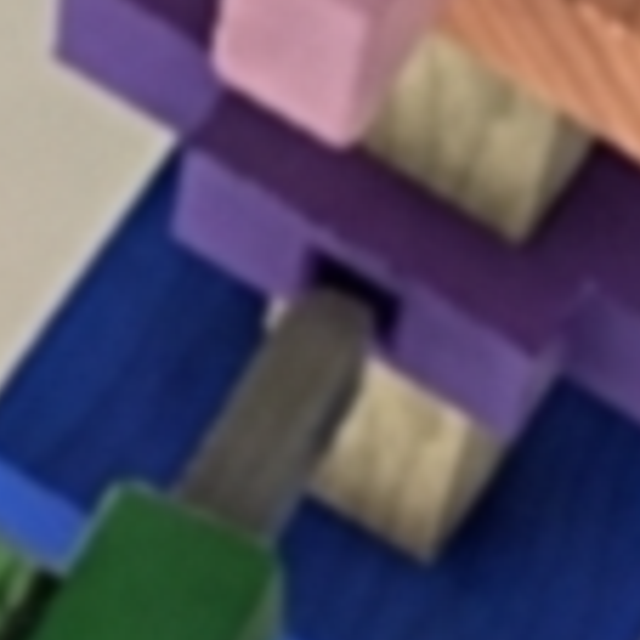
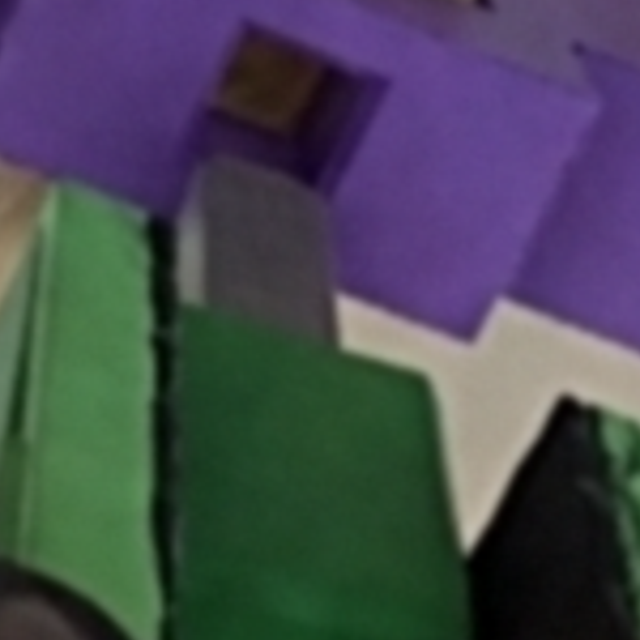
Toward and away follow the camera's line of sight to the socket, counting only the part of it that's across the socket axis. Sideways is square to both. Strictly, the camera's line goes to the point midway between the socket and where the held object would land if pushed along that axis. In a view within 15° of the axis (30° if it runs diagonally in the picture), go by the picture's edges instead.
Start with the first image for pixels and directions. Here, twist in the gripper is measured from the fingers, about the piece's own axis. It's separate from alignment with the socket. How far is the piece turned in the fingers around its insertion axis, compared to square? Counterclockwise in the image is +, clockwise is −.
7°

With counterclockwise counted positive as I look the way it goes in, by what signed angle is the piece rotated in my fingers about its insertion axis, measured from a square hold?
7°

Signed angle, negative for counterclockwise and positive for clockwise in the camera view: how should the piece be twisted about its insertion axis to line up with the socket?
7°

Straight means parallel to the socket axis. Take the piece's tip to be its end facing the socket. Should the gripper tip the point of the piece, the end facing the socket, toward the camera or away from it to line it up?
Toward the camera

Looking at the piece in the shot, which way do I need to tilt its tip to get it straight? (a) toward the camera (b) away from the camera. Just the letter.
a

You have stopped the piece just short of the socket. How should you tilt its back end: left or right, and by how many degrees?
Left, 4°

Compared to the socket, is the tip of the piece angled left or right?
Left.

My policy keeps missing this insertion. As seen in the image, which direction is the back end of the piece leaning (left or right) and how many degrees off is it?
Right, 4 degrees

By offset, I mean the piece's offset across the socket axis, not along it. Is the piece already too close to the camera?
Yes

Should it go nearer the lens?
No
